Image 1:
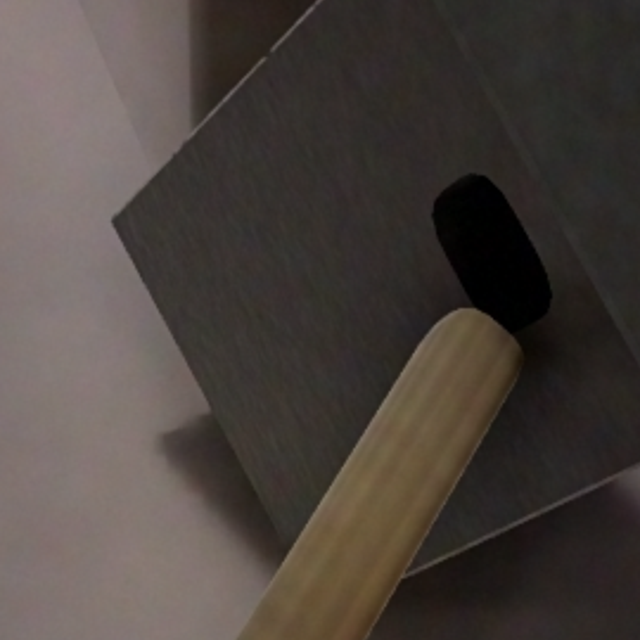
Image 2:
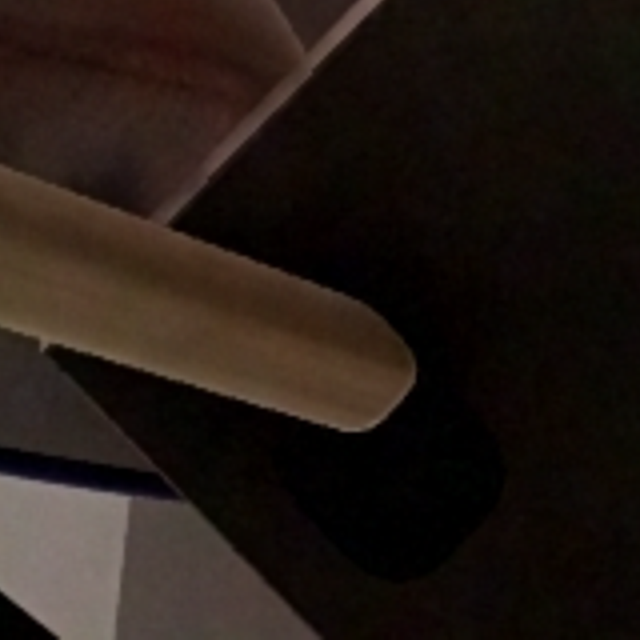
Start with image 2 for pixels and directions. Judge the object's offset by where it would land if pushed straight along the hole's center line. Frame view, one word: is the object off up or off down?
up
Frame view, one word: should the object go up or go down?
down
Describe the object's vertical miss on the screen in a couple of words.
Too far up
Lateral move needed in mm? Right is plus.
1.3 mm
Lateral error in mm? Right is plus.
-1.3 mm
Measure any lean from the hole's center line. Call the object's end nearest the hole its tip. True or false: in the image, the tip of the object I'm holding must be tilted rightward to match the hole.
False
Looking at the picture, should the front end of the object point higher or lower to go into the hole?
higher
